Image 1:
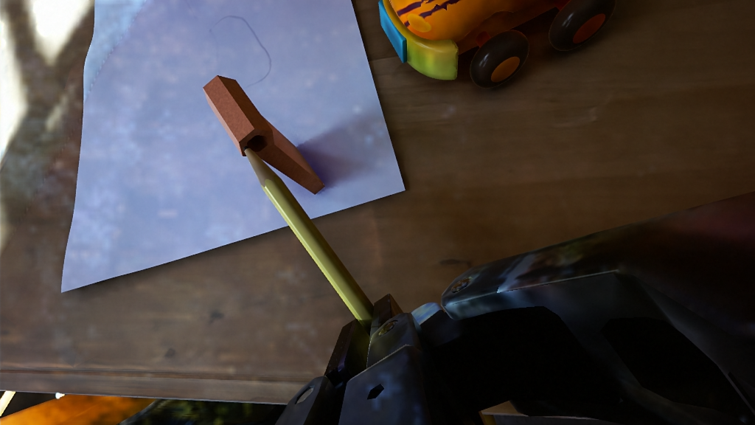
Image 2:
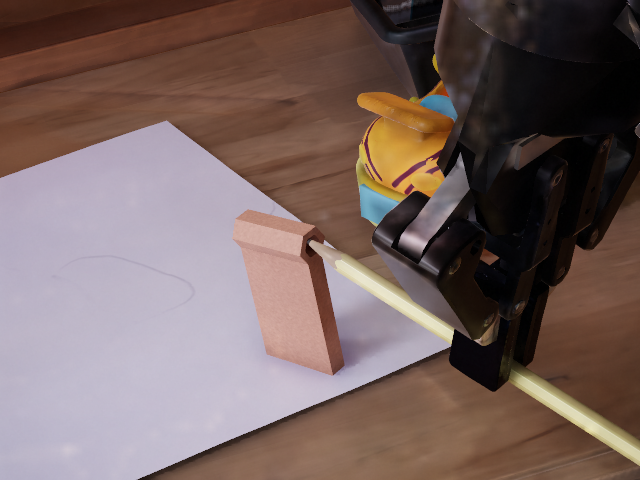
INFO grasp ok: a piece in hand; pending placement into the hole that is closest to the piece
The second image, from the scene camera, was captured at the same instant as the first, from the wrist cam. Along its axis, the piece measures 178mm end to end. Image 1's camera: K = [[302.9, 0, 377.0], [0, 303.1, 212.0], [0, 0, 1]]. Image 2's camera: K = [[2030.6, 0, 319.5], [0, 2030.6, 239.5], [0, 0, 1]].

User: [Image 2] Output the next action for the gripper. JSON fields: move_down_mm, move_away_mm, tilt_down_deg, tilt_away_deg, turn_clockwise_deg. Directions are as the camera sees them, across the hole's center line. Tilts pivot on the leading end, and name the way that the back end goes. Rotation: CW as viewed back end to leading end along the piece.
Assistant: {"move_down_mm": 1.5, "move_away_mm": 5.5, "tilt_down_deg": -16, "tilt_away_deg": -10, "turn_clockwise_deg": 0}
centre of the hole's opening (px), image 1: (257, 143)
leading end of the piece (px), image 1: (244, 146)
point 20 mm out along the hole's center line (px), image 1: (282, 180)
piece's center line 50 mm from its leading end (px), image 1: (325, 257)
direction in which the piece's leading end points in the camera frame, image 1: [-0.59, -0.80, 0.03]
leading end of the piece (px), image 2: (307, 240)
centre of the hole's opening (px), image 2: (312, 246)
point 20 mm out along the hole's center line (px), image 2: (354, 256)
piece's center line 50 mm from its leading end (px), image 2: (413, 308)
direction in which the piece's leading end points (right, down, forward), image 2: [-0.76, -0.48, 0.44]
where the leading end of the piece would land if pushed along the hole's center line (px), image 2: (304, 240)
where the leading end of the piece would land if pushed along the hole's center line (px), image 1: (243, 143)
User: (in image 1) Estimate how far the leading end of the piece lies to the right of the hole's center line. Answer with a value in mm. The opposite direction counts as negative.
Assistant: -4
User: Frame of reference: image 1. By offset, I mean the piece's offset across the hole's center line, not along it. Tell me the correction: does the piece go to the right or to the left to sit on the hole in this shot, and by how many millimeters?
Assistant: To the right, 4 millimeters
